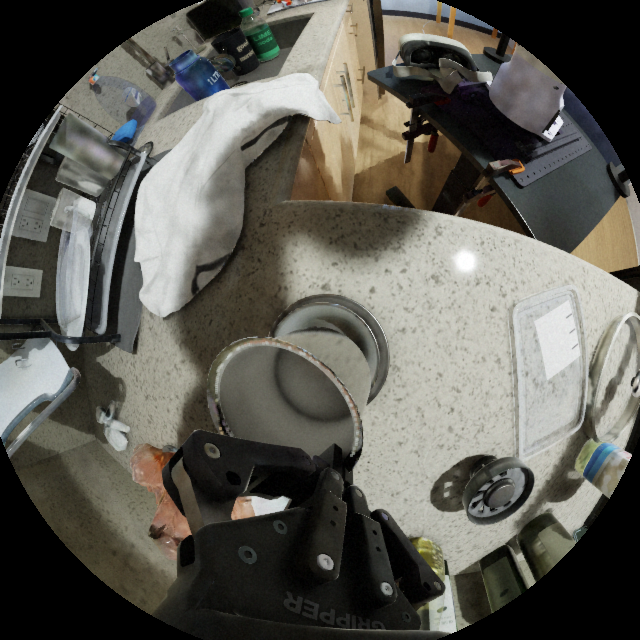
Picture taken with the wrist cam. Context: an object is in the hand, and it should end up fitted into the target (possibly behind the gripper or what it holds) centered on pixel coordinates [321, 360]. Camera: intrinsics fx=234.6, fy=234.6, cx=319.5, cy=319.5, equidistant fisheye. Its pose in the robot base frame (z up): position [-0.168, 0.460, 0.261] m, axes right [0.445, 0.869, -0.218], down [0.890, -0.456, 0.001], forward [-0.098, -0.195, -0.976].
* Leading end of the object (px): (319, 376)
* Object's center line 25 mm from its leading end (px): (308, 388)
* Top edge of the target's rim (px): (321, 304)
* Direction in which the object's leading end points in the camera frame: [0.33, -0.14, 0.93]
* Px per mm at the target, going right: 1.0

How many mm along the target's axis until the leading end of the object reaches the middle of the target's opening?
Hard to tell at this size: roughly 14 to 38 mm. A closer look would help.
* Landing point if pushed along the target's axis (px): (324, 371)

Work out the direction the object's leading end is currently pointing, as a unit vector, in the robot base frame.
[-0.06, 0.17, -0.98]

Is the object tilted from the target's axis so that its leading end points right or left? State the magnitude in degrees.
7° right

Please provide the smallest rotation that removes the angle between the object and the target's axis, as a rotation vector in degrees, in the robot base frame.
[-10, -4, 0]

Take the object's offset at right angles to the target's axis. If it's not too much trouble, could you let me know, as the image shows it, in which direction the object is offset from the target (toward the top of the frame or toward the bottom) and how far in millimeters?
Toward the bottom of the frame, 10.2 mm

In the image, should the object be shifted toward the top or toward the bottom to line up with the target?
Toward the top

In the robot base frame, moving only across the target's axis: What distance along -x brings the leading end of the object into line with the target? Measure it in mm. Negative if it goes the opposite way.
10.8

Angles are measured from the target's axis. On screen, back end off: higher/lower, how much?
Lower, 8°

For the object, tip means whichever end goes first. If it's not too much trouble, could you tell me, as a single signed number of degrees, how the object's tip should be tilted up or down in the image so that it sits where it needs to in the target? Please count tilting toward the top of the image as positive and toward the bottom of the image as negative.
-8°
